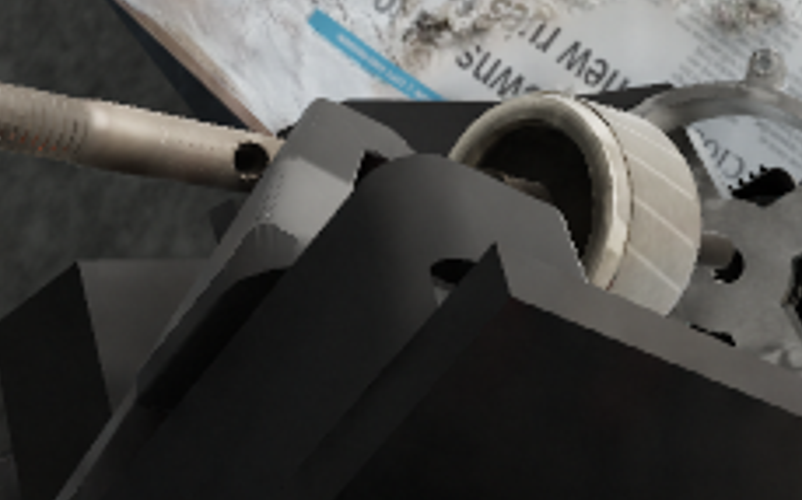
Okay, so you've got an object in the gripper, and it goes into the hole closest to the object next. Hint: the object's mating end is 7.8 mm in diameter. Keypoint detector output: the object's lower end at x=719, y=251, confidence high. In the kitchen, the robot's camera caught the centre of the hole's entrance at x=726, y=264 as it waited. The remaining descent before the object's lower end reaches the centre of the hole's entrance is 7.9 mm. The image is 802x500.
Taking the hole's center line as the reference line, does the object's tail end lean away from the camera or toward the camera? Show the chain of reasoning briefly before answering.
If it were straight, the object would be seen about 17° from end-on
It's seen about 32° from end-on
Its tail end leans 32 - 17 = 15° away from the camera, so its leading end points toward the camera
=> away
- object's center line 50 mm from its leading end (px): x=579, y=225
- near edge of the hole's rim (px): x=742, y=271
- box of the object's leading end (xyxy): [704, 233, 734, 269]
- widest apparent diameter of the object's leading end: 36 px
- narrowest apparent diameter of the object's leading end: 29 px
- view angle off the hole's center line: 16 deg
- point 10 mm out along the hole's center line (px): x=714, y=259
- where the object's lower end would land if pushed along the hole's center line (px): x=728, y=255
